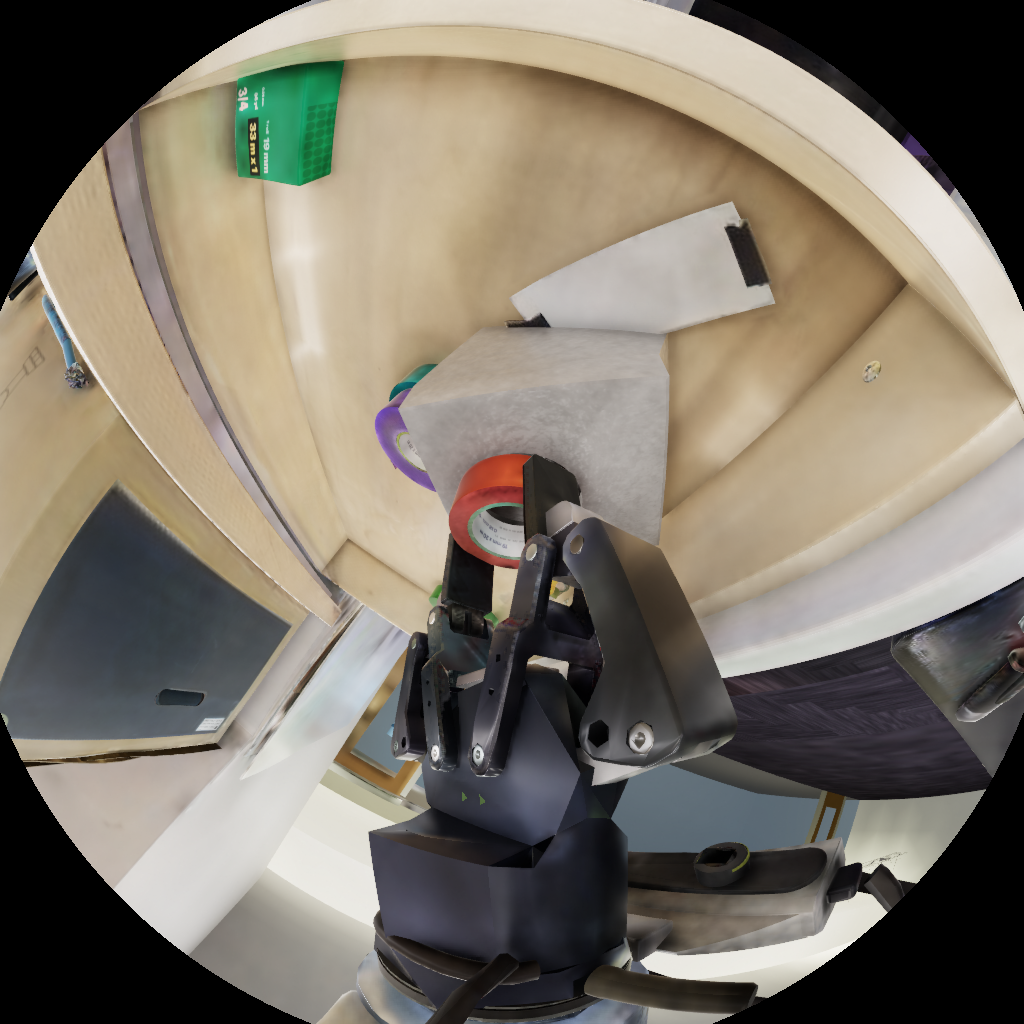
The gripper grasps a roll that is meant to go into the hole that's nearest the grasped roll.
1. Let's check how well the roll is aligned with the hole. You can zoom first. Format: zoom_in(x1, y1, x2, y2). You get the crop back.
zoom_in(390, 360, 620, 590)
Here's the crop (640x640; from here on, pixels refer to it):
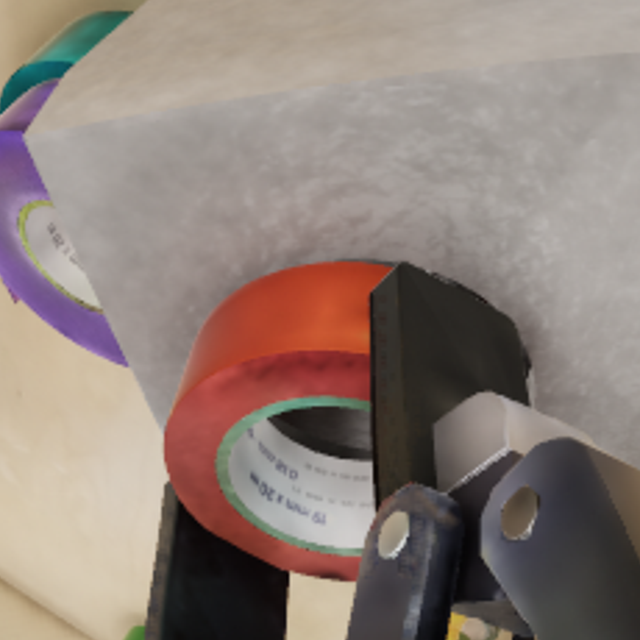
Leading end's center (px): [354, 391]
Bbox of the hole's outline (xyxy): [202, 259, 534, 500]
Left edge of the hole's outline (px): [201, 366]
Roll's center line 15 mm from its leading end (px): [342, 463]
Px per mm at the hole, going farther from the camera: 4.4
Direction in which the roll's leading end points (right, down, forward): [0.12, -0.73, 0.67]
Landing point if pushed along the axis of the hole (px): [354, 387]
